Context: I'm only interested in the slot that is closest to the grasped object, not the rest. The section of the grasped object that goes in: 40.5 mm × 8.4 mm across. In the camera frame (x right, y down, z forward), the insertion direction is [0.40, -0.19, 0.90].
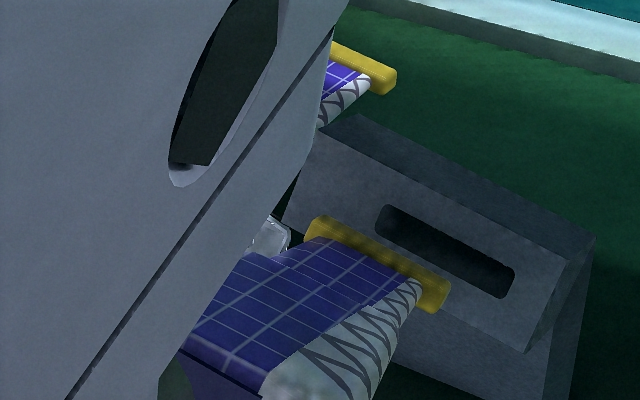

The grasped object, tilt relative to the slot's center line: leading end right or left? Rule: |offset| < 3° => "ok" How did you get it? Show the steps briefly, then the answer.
Leading end at (381,259)
50 mm back along its center line: (329,304)
If it were straight, that would be at (305,307)
The difference has a component of 23.0 px right
At about 3.9 px/mm, that's 23.0 / 3.9 = 5.9 mm
Its back end leans asin(5.9 / 50) = 7° that way, so its leading end points left
Final answer: Left
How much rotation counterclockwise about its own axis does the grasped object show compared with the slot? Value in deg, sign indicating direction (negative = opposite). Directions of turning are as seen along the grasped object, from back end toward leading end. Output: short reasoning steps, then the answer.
Across its leading end, its midline runs from (316,223) to (447,295)
Matched to the slot, that would run from (315,226) to (449,292)
So it's rolled about 2° clockwise
Final answer: -2
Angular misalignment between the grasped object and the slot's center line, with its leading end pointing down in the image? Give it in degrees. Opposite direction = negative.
2
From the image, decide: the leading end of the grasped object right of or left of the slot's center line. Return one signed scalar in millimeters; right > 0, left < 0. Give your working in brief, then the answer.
Leading end at (381,259), slot at (443,251)
Gap along the axis ≈ 15.7 mm
Pushed straight in, it lands at (402,246)
Its miss has a component of 41.5 px left
Scale that way ≈ 3.43 px/mm
Offset = 41.5 / 3.43 = 12.1 mm
Final answer: -12.1
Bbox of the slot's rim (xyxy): [372, 201, 517, 301]
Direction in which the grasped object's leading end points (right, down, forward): [0.29, -0.17, 0.94]
